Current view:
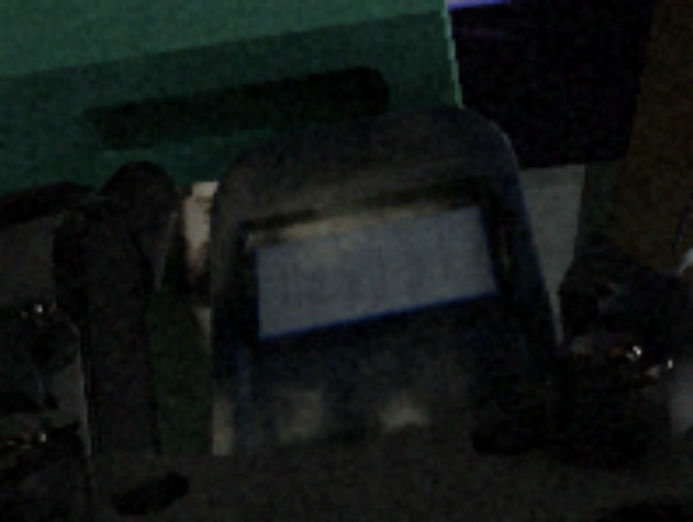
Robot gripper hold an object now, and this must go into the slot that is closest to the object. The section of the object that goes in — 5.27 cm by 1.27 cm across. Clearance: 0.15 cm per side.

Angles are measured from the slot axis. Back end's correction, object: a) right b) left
b

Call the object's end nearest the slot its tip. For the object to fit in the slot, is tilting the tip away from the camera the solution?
Yes

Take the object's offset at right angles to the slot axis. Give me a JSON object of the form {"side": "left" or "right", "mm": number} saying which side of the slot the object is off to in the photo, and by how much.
{"side": "right", "mm": 21.9}

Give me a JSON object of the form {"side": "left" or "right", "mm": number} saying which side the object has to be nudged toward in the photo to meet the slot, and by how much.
{"side": "left", "mm": 21.9}
